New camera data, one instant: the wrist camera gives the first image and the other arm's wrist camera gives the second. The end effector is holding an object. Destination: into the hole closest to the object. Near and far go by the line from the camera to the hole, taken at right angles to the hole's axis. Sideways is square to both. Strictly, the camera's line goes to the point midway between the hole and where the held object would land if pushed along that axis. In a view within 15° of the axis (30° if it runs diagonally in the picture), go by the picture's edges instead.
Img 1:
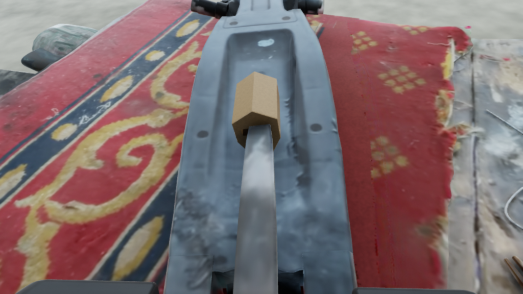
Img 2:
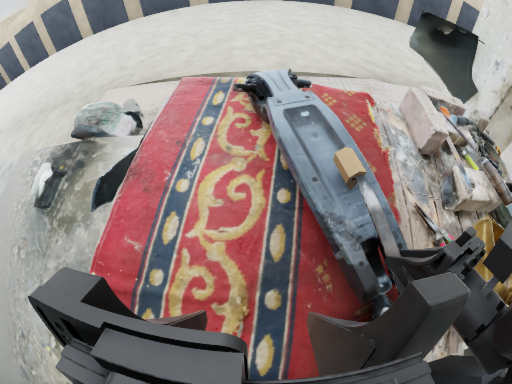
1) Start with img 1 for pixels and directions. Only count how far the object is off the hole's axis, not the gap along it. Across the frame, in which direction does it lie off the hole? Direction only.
right
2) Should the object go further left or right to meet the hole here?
left
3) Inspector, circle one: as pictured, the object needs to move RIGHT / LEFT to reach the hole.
Left
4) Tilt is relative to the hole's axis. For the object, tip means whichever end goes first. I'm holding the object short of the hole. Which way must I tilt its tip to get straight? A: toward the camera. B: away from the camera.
B
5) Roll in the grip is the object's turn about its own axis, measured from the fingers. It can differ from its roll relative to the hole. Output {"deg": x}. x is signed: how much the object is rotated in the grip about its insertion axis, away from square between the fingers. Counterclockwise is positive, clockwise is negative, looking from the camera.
{"deg": 12}
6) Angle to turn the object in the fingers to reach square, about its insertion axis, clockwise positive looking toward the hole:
+12°
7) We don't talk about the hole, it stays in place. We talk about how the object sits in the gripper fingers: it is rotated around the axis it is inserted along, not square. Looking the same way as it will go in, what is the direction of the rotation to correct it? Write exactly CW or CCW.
CW
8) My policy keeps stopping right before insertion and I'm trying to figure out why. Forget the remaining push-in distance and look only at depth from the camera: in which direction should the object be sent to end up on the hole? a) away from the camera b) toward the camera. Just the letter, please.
a
